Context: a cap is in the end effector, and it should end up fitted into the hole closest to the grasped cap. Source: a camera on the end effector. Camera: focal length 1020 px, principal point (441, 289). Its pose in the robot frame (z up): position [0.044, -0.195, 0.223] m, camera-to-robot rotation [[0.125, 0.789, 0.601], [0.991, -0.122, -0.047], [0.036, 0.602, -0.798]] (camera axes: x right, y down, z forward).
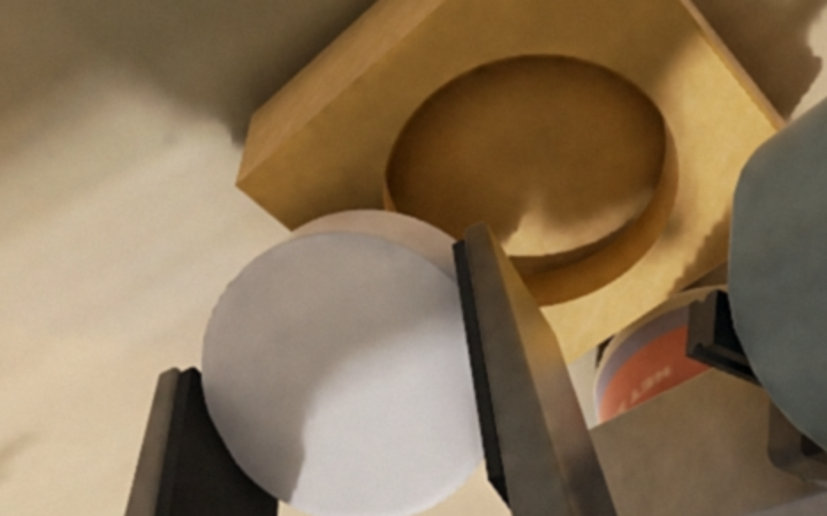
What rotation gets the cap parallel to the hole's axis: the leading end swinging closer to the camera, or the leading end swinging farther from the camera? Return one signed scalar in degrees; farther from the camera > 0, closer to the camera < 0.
-23.1

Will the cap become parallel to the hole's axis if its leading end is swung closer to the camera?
Yes

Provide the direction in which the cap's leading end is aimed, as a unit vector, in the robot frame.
[0.40, 0.14, -0.91]

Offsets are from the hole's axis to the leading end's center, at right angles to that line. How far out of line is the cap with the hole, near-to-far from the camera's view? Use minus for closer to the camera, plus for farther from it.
+22 mm

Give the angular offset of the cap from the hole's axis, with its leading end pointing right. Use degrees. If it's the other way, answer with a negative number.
9.4

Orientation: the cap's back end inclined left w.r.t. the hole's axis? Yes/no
Yes

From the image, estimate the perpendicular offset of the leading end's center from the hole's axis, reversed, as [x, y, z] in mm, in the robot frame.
[-19.8, 32.7, 0.0]

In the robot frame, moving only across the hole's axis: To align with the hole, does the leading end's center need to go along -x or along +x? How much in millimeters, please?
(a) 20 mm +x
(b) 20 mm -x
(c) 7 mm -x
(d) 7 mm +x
b

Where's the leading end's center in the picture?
(372, 348)

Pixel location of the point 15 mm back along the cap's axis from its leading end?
(353, 375)

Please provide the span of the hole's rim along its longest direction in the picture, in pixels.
297 px

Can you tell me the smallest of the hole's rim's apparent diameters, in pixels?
251 px

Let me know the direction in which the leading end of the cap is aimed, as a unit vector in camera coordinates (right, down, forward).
[0.16, -0.25, 0.96]

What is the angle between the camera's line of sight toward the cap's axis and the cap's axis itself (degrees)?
22.0°

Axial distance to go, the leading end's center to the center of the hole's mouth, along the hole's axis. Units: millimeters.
16 mm

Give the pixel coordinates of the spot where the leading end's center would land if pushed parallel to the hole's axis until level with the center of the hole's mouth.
(374, 297)

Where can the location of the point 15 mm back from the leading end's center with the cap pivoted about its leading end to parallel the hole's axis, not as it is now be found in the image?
(371, 404)
